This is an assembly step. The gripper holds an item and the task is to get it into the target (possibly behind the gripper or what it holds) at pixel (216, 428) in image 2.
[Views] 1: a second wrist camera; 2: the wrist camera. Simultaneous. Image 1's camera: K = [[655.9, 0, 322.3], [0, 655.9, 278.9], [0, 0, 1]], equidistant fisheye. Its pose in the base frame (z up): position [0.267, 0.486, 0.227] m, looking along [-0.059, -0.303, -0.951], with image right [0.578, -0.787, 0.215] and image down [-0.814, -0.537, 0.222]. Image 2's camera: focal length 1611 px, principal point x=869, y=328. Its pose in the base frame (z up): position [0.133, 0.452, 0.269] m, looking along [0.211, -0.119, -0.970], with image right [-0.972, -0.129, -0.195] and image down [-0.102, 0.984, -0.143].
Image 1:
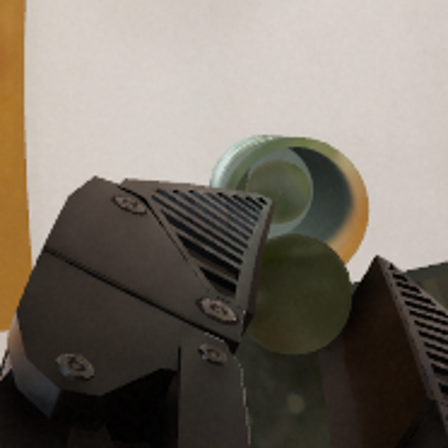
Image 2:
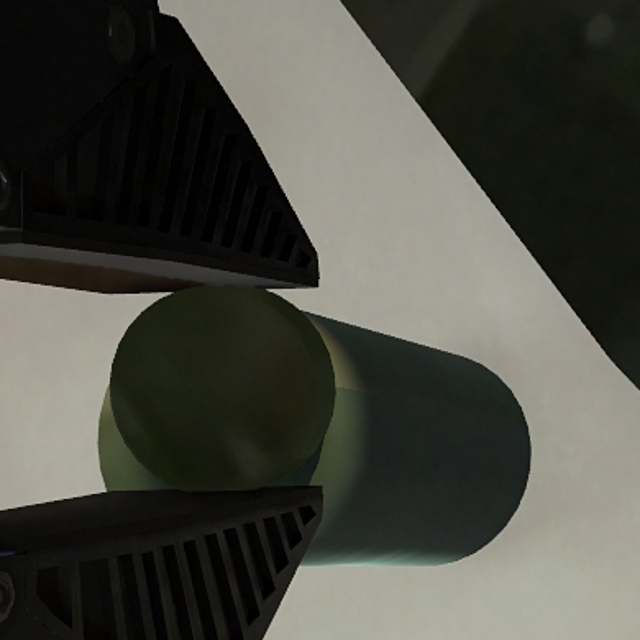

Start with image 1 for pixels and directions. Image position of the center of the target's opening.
x=296, y=212
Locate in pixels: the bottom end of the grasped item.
x=294, y=290
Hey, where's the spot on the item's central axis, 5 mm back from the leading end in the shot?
x=291, y=296
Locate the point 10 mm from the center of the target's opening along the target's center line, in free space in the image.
x=304, y=217
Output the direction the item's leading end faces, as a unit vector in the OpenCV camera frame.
[0.06, -0.24, 0.97]
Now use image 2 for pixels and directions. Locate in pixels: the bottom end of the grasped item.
x=235, y=385
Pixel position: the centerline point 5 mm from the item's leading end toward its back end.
x=217, y=390
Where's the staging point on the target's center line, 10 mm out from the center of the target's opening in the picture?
x=172, y=422
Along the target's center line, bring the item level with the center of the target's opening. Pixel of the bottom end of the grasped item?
x=318, y=401
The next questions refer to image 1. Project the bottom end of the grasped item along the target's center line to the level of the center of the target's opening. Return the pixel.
x=280, y=272
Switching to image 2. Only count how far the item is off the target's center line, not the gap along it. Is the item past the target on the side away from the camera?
No
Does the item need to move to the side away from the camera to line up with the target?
Yes
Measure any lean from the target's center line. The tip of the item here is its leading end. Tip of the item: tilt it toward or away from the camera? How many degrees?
Toward, 10°
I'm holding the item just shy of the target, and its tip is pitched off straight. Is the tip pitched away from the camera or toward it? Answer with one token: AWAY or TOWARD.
AWAY
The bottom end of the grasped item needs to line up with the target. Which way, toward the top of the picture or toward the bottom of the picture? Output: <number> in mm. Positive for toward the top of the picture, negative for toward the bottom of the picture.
-5.9
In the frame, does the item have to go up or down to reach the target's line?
It has to go down in the frame.
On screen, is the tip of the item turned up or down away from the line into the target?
up
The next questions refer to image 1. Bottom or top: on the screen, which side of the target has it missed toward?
bottom
